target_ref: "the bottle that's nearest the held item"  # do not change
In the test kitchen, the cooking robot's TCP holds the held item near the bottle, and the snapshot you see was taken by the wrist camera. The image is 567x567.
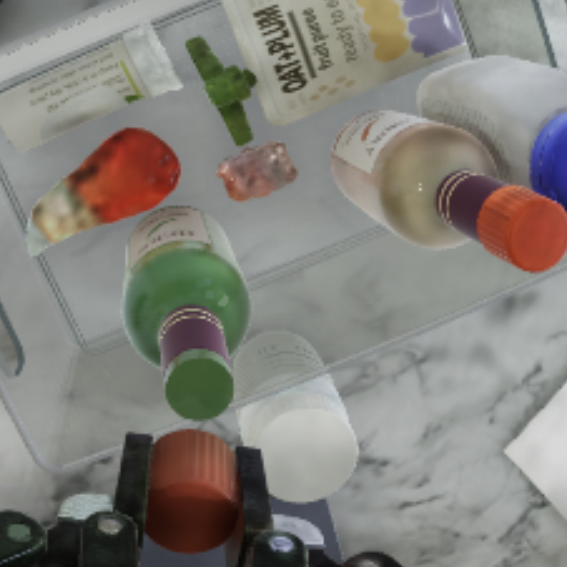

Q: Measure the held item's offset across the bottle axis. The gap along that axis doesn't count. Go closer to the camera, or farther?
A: Closer.
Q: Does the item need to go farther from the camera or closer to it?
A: Closer to the camera, by 6 mm.
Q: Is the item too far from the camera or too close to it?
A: Too far from the camera, by 6 mm.
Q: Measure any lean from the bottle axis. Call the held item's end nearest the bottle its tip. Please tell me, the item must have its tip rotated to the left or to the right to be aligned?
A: To the left.
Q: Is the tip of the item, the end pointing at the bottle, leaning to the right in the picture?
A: Yes
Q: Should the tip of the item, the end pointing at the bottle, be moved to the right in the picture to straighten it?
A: No
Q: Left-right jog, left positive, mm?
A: -6 mm
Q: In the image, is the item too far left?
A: Yes
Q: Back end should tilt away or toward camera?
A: toward
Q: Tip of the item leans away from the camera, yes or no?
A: No
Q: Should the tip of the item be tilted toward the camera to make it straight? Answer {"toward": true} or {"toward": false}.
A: {"toward": false}
